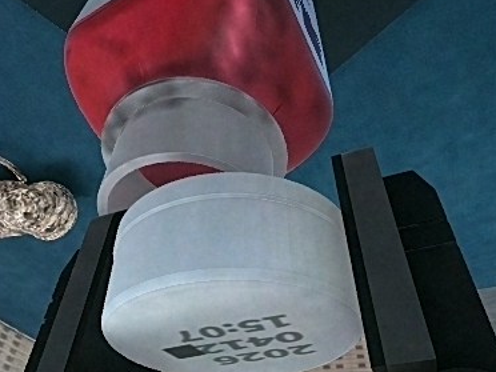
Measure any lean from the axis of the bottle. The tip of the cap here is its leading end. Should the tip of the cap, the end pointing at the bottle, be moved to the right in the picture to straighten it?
Yes
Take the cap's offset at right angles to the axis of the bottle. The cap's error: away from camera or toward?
Toward the camera.
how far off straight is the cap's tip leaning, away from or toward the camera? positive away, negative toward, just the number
-3°
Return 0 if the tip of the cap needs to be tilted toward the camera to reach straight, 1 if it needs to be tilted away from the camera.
1
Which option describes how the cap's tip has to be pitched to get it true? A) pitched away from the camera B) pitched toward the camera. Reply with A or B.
A
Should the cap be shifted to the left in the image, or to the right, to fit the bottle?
It should be shifted to the left.
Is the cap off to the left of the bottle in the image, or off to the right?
It's off to the right.
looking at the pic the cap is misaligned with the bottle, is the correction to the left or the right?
to the left
